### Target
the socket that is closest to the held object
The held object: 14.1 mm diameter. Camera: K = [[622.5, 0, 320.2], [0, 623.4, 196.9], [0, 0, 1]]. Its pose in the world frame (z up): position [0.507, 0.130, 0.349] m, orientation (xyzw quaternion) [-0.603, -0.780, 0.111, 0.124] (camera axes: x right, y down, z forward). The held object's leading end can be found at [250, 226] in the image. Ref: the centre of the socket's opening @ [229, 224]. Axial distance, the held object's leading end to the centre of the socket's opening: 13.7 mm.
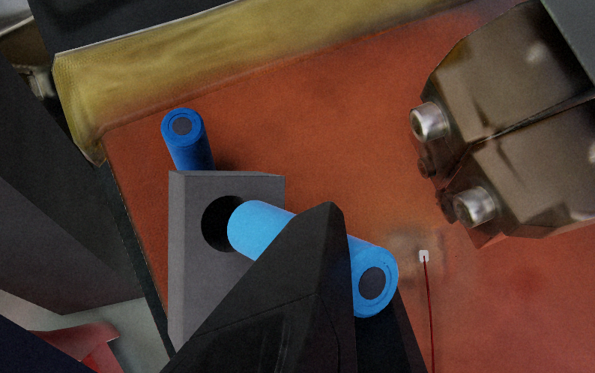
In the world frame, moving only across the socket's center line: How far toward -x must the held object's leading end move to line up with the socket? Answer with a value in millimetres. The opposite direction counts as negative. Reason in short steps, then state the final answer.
Move to the right ≈ -2.4 mm, along [-0.37, 0.89, -0.27]
Move toward the bottom of the picture ≈ 0.9 mm, along [0.88, 0.24, -0.41]
x: -2.4 × -0.37 + 0.9 × 0.88 = 1.7 mm
=> -1.7
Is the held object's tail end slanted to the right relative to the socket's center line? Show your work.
Leading end at [250, 226]
50 mm back along its center line: [373, 283]
If it were straight, that would be at [319, 261]
The difference has a component of 57.5 px to the right
At about 4.94 px/mm, that's 57.5 / 4.94 = 11.6 mm
Its tail end leans asin(11.6 / 50) = 13° that way, so its leading end points to the left
=> yes
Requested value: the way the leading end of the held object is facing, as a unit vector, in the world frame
[-0.29, -0.61, -0.74]
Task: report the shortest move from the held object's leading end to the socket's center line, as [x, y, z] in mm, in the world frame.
[1.7, -1.9, 0.3]
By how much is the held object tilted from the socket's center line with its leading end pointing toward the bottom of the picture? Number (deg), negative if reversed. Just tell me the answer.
-6
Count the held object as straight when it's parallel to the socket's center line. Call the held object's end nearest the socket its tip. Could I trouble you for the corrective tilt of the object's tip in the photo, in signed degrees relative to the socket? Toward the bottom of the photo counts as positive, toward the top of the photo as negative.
+6°
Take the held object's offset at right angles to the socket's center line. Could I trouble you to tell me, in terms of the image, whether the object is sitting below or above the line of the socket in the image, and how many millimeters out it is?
Above, 0.9 mm
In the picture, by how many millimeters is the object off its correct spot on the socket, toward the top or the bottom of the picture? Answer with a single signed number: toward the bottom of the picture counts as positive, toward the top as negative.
-0.9 mm
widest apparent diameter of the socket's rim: 58 px
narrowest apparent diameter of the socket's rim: 55 px
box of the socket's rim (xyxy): [200, 195, 257, 252]
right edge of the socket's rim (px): [257, 222]
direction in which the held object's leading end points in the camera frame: [-0.56, -0.18, 0.81]
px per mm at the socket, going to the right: 3.6
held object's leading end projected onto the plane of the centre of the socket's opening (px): [238, 220]
